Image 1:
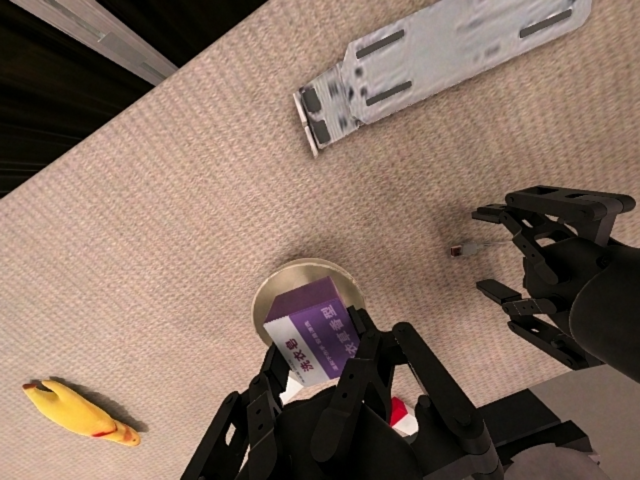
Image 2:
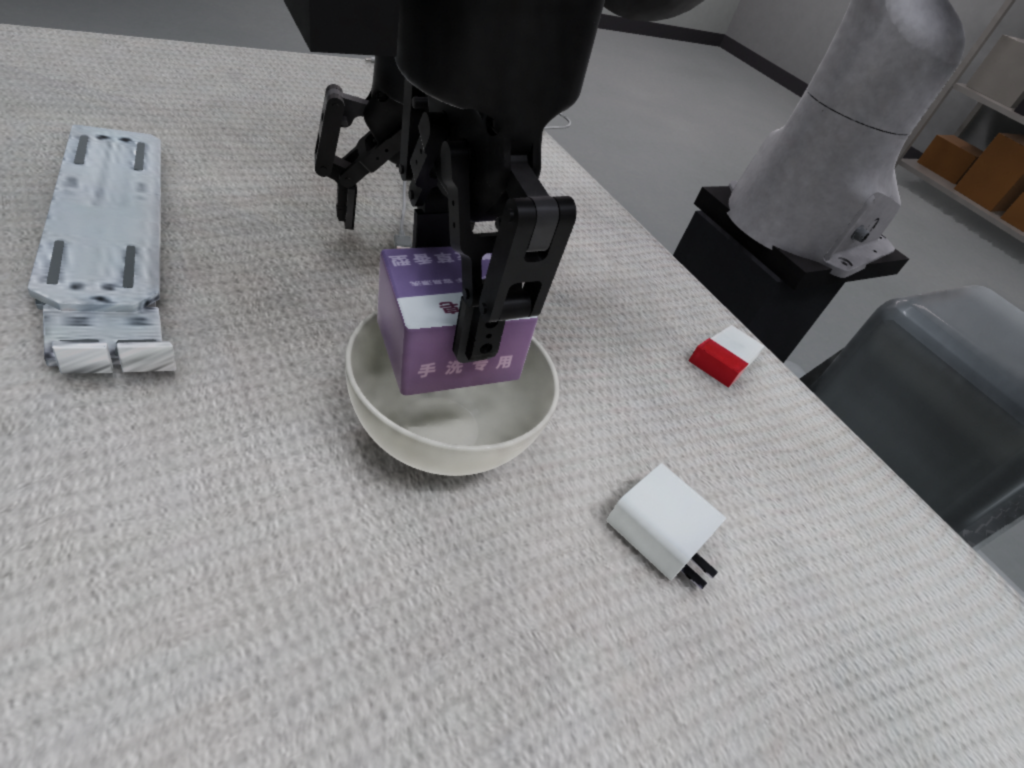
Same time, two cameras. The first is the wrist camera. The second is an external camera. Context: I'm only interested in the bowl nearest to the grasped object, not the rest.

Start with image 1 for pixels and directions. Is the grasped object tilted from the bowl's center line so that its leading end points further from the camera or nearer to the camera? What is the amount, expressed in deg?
0°
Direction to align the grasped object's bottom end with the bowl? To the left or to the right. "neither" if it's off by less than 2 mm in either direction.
Left
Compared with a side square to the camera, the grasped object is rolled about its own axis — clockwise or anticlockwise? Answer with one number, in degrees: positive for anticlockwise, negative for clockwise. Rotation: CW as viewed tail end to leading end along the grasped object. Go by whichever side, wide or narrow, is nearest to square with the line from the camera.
29
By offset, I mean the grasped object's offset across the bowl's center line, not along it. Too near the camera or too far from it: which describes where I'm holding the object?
Too near the camera.
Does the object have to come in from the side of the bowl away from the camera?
No
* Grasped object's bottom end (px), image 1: (317, 313)
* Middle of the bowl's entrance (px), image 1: (309, 317)
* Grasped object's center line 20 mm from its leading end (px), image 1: (316, 327)
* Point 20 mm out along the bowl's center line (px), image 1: (309, 331)
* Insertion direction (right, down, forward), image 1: [-0.02, -0.27, 0.96]
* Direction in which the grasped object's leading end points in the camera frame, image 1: [0.02, -0.27, 0.96]
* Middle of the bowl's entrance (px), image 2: (456, 364)
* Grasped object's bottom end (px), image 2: (447, 350)
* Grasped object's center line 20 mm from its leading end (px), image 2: (454, 324)
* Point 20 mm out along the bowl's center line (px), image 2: (464, 337)
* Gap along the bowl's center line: 2 mm
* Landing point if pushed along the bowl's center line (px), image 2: (447, 352)
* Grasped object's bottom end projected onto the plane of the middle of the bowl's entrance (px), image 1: (317, 312)
